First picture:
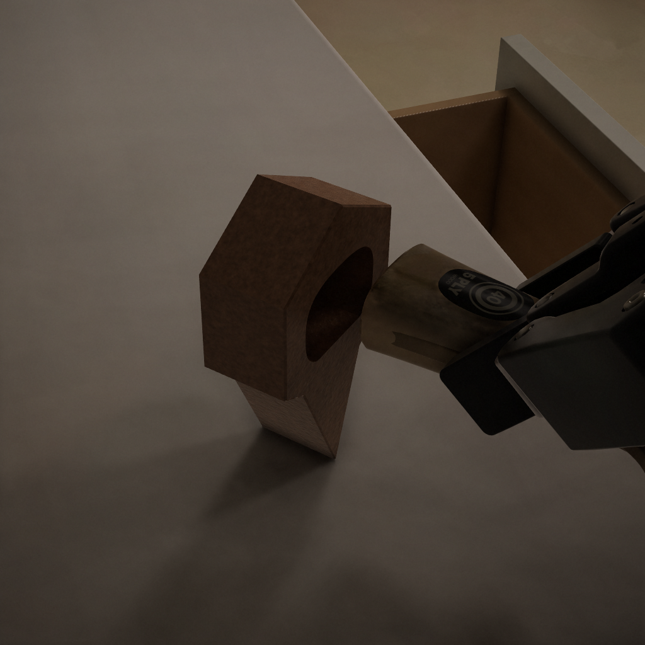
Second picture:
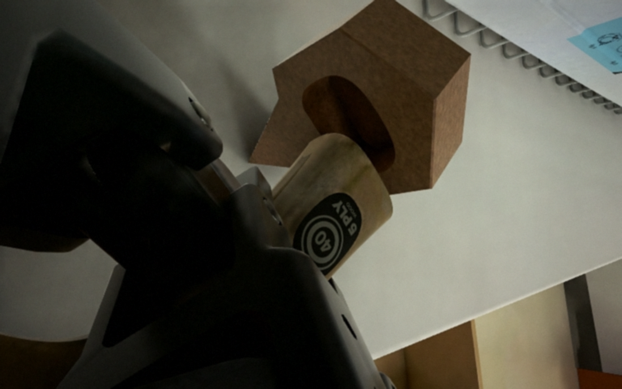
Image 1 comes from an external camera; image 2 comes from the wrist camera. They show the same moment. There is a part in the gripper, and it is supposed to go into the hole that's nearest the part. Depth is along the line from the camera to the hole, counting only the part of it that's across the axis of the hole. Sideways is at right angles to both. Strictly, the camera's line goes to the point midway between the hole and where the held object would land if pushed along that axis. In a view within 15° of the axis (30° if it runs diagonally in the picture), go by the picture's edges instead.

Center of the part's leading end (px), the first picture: [391, 292]
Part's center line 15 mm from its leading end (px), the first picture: [437, 312]
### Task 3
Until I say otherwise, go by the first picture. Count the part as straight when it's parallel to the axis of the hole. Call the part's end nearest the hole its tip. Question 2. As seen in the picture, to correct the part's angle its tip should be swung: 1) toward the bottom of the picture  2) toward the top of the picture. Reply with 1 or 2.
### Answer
1
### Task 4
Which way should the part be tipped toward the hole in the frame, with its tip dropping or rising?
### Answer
dropping
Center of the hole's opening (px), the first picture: [340, 301]
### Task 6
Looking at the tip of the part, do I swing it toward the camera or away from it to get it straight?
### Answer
Toward
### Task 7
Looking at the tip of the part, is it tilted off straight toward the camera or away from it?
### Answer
Away
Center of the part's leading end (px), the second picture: [352, 178]
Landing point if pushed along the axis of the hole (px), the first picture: [364, 282]
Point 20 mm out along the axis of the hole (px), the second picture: [314, 165]
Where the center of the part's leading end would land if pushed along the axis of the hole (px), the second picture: [365, 163]
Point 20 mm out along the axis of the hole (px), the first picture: [404, 327]
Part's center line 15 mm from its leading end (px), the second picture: [326, 206]
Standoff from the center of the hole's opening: 8.5 mm
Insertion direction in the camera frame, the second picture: [0.55, -0.62, 0.56]
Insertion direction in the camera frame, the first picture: [-0.85, -0.34, 0.40]
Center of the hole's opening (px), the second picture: [349, 128]
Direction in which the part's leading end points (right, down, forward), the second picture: [0.58, -0.56, 0.59]
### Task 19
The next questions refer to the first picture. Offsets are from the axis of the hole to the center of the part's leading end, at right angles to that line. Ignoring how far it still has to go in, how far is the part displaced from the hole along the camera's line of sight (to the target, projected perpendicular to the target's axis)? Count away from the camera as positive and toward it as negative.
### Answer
+11.0 mm
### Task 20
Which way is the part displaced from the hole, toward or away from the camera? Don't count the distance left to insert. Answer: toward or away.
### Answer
away
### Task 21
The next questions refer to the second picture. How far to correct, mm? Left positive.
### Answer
11.3 mm
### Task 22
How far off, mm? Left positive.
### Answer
-11.3 mm
